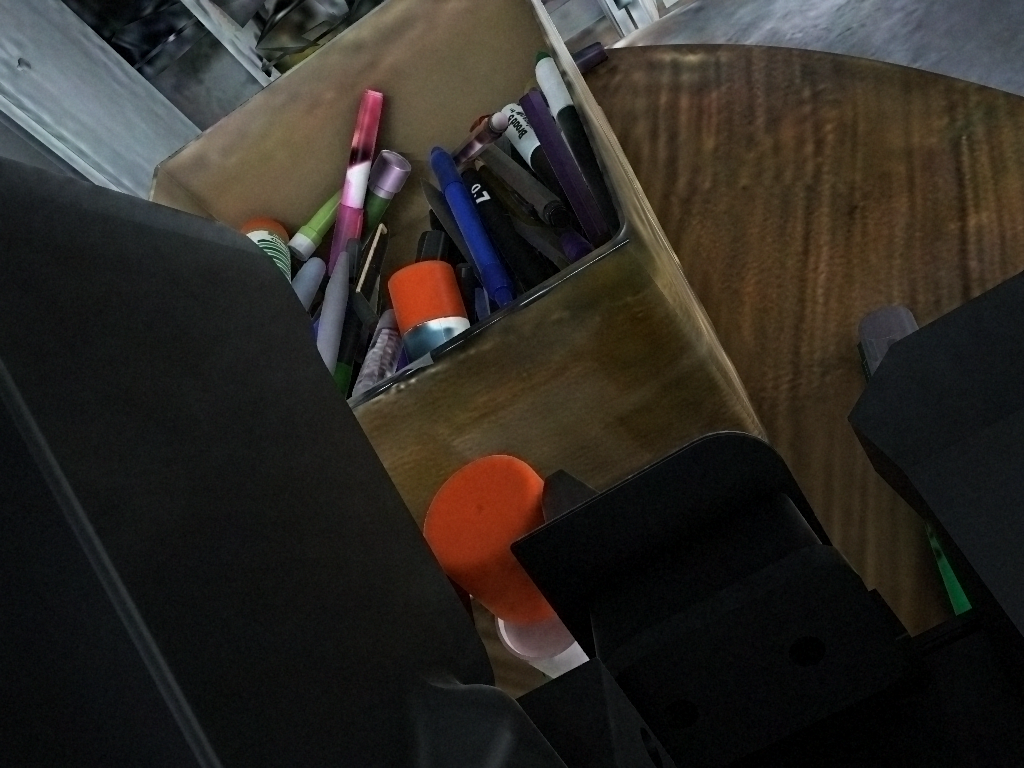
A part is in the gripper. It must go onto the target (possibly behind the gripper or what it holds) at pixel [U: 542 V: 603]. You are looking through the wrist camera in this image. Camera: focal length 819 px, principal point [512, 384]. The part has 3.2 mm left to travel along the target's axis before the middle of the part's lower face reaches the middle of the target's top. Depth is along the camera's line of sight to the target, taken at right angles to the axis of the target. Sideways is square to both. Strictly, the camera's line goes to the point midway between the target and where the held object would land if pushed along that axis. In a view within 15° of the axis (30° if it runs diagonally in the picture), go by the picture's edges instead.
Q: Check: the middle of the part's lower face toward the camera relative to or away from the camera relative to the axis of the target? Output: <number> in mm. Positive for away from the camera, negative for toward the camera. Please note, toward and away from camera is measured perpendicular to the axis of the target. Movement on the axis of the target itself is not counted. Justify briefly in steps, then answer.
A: Leading end at [535, 565], target at [542, 603]
Gap along the axis ≈ 3.2 mm
Pushed straight on, it lands at [542, 570]
Its miss has a component of 18.3 px away from the camera
Scale that way ≈ 3.99 px/mm
Offset = 18.3 / 3.99 = 4.6 mm
So: +4.6
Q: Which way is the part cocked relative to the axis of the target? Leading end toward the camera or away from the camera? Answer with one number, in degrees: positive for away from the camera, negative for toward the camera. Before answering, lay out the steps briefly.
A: Leading end at [535, 565]
20 mm back along its center line: [485, 517]
If it were straight, that would be at [483, 526]
The difference has a component of 3.5 px away from the camera
At about 3.94 px/mm, that's 3.5 / 3.94 = 0.9 mm
Its back end leans asin(0.9 / 20) = 3° that way, so its leading end points toward the camera
So: -3
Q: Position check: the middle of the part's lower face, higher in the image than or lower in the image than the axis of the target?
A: higher
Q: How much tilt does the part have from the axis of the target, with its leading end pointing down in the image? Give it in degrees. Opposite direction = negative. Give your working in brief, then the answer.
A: Leading end at [535, 565]
20 mm back along its center line: [485, 517]
If it were straight, that would be at [483, 526]
The difference has a component of 8.1 px up in the image
At about 5.34 px/mm, that's 8.1 / 5.34 = 1.5 mm
Its back end leans asin(1.5 / 20) = 4° that way, so its leading end points down in the image
So: +4
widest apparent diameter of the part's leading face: 127 px
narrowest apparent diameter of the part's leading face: 97 px
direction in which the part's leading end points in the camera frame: [0.49, 0.59, 0.64]
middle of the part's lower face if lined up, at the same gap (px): [534, 598]
